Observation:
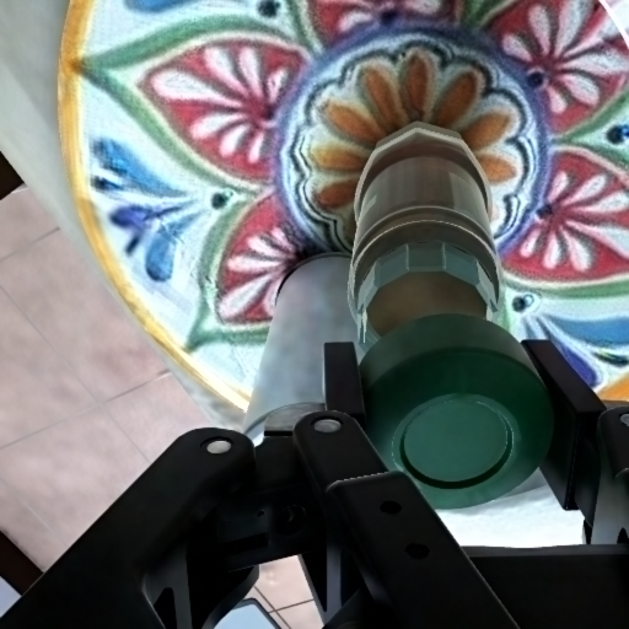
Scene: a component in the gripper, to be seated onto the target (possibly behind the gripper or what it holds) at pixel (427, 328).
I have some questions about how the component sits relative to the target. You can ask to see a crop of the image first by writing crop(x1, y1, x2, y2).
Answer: crop(269, 240, 629, 600)
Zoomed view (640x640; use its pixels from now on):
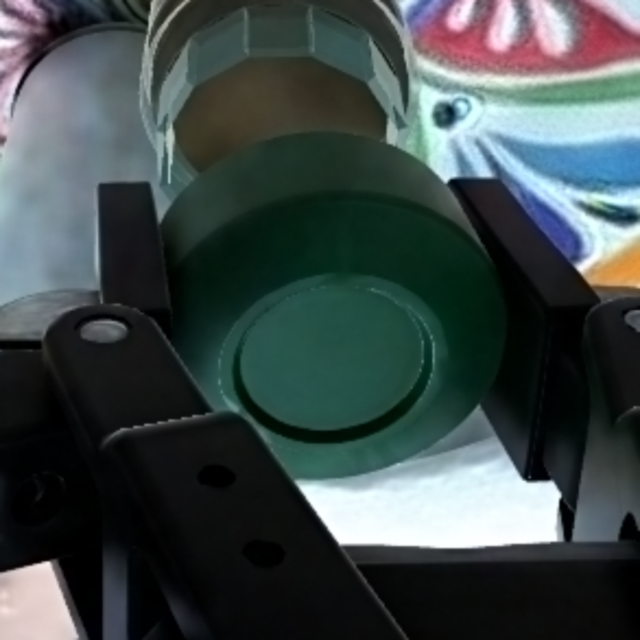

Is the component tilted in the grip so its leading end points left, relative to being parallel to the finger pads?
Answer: No

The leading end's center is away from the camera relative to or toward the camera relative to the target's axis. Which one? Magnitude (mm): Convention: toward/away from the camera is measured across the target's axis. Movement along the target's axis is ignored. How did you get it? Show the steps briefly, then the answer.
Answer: Leading end at (308, 271), target at (281, 159)
Gap along the axis ≈ 21.3 mm
Pushed straight on, it lands at (301, 178)
Its miss has a component of 20.8 px away from the camera
Scale that way ≈ 6.16 px/mm
Offset = 20.8 / 6.16 = 3.4 mm
Final answer: 3.4 mm away

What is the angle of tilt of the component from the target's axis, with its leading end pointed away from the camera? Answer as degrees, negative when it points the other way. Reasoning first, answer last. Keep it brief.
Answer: Leading end at (308, 271)
10 mm back along its center line: (320, 320)
If it were straight, that would be at (311, 322)
The difference has a component of 1.5 px toward the camera
At about 6.72 px/mm, that's 1.5 / 6.72 = 0.2 mm
Its back end leans asin(0.2 / 10) = 1° that way, so its leading end points away from the camera
Final answer: 1

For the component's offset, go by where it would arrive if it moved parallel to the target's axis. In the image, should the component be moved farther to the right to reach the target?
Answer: No

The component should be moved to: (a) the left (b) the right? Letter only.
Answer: a

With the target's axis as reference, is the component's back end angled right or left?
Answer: Right

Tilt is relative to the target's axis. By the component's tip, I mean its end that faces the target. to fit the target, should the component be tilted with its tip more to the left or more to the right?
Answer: right

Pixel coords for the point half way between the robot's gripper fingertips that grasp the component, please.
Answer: (288, 242)

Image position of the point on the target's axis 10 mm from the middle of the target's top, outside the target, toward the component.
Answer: (283, 199)

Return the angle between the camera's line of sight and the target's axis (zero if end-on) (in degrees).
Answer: 32

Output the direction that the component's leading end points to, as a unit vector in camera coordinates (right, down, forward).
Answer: [0.00, -0.48, 0.88]

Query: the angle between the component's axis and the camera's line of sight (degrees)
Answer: 36
